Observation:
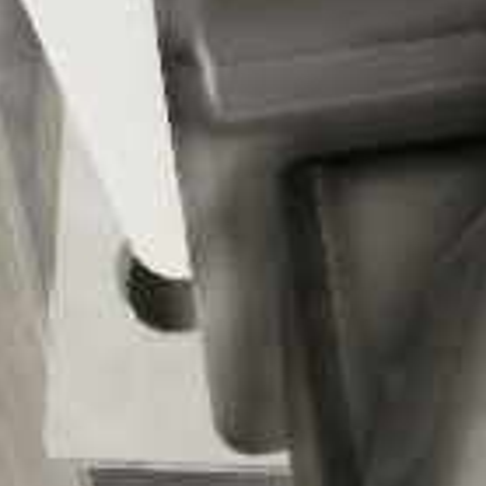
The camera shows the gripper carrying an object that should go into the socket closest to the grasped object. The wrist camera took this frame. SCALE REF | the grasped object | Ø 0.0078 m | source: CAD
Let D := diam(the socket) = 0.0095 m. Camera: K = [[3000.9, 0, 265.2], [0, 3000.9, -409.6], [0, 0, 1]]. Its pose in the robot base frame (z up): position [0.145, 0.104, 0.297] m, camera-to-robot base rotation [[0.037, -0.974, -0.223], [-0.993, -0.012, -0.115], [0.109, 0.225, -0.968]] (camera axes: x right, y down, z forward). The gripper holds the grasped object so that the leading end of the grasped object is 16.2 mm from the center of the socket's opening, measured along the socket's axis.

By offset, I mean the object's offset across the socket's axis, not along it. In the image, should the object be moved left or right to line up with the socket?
Left
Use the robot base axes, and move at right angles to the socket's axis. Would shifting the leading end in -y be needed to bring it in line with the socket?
No
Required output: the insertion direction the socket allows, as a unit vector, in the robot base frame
[-0.50, -0.13, -0.85]
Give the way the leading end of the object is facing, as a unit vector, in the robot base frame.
[-0.52, -0.12, -0.85]
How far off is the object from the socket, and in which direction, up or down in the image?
2.1 mm up
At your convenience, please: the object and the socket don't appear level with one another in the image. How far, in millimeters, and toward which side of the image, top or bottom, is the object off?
Toward the top, 2.1 mm
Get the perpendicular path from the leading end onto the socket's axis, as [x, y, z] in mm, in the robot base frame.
[-1.8, 1.1, 0.9]
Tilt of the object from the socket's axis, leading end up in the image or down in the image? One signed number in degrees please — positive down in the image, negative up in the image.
0.8
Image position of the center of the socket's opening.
(176, 271)
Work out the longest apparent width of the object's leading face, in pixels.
107
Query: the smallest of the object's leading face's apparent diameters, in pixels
105
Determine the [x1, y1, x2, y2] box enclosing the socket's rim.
[115, 209, 236, 333]
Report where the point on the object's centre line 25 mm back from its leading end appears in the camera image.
(167, 181)
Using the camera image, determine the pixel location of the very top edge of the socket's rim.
(176, 209)
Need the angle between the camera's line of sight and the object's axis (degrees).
6.6
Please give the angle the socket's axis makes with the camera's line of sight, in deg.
5.5
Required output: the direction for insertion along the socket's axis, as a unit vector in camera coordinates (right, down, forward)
[0.02, 0.30, 0.95]
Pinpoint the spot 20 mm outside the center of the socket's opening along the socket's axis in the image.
(162, 248)
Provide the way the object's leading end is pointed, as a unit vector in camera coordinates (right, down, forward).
[0.00, 0.31, 0.95]
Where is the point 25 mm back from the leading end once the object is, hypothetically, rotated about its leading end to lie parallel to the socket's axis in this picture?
(160, 186)
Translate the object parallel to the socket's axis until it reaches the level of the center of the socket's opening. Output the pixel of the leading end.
(189, 244)
